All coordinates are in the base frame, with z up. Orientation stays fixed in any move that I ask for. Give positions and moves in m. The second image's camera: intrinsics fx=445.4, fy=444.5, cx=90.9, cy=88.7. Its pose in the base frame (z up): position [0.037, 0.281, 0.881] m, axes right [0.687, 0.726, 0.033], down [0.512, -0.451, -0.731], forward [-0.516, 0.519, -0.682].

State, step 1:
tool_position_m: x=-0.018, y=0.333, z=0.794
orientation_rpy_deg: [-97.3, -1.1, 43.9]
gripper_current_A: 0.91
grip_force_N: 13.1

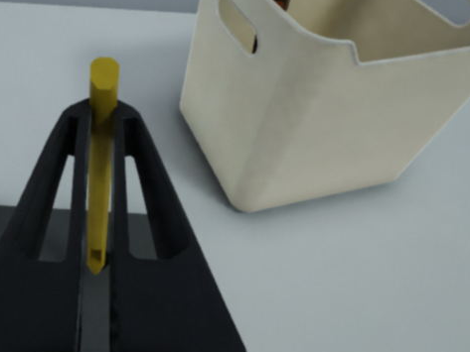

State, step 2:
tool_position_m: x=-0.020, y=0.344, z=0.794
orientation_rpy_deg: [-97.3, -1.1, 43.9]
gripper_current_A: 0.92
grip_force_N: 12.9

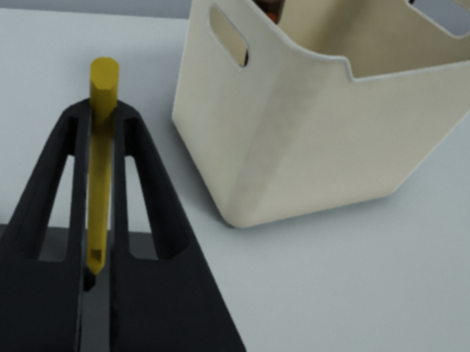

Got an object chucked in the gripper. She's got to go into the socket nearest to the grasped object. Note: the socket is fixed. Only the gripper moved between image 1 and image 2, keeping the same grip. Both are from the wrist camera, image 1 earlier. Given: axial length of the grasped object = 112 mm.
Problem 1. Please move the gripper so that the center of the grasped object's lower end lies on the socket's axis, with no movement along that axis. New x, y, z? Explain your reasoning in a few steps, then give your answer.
Now at x=-0.020, y=0.344, z=0.794
Move by x=-0.004, y=-0.003, z=0.000
x: -0.020 - 0.004 = -0.024
y: 0.344 - 0.003 = 0.341
z: 0.794 + 0.000 = 0.794
Final answer: x=-0.024, y=0.341, z=0.794

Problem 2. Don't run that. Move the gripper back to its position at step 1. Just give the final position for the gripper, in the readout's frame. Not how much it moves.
x=-0.018, y=0.333, z=0.794
